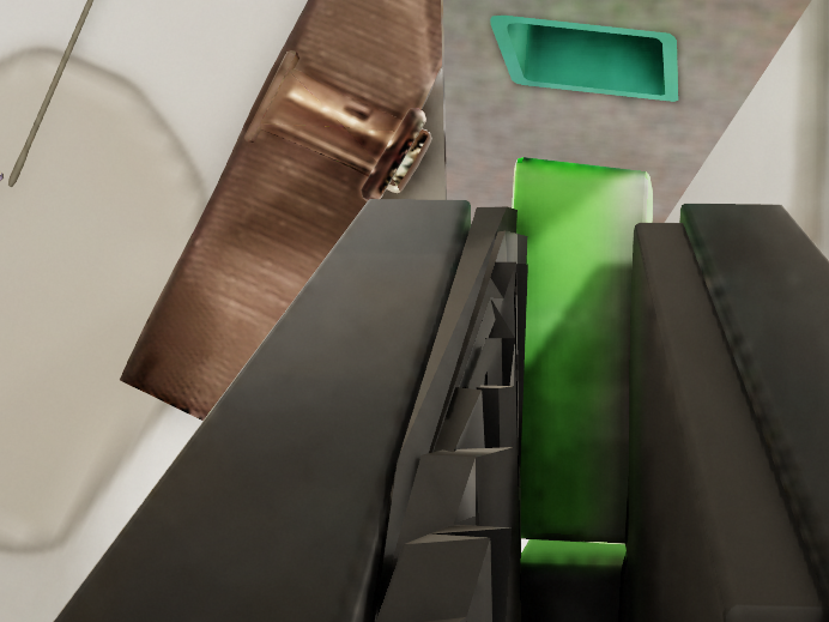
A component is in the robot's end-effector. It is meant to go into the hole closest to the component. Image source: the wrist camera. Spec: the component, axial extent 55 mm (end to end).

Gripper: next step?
Tilt the component's back end 4° closer to the camera, pivoting on its leading end. Then push it straight in.
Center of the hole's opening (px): (591, 61)
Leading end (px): (587, 167)
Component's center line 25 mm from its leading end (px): (571, 532)
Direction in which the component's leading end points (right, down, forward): [0.05, -1.00, 0.07]
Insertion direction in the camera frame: [0.07, -0.99, 0.13]
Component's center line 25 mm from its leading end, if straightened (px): (560, 532)
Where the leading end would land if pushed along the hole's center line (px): (595, 62)
